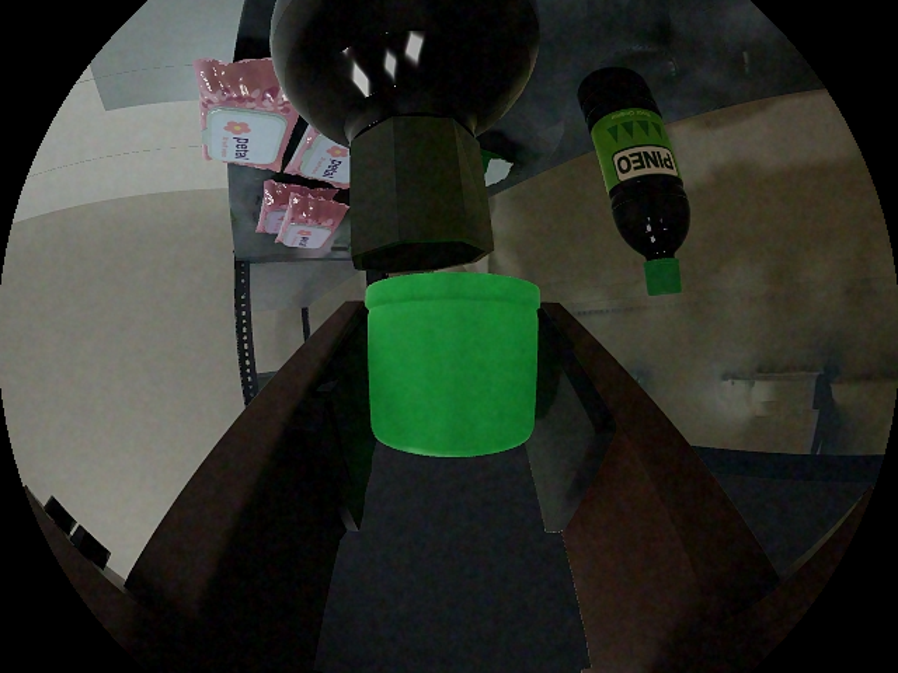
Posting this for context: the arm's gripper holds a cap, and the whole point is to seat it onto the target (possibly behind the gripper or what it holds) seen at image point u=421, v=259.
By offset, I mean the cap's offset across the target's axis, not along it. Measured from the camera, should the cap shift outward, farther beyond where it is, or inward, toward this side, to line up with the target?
Inward
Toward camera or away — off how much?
2.2 mm away from the camera.
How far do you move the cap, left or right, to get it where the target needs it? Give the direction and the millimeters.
4.8 mm left
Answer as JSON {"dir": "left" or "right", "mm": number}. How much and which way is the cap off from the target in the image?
{"dir": "right", "mm": 4.8}
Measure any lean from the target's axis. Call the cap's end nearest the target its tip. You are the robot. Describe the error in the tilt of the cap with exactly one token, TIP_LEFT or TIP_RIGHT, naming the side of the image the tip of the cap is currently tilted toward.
TIP_RIGHT
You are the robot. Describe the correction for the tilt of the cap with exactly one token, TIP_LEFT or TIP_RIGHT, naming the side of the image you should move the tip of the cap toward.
TIP_LEFT
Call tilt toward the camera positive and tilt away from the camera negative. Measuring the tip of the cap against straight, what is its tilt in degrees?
-4°
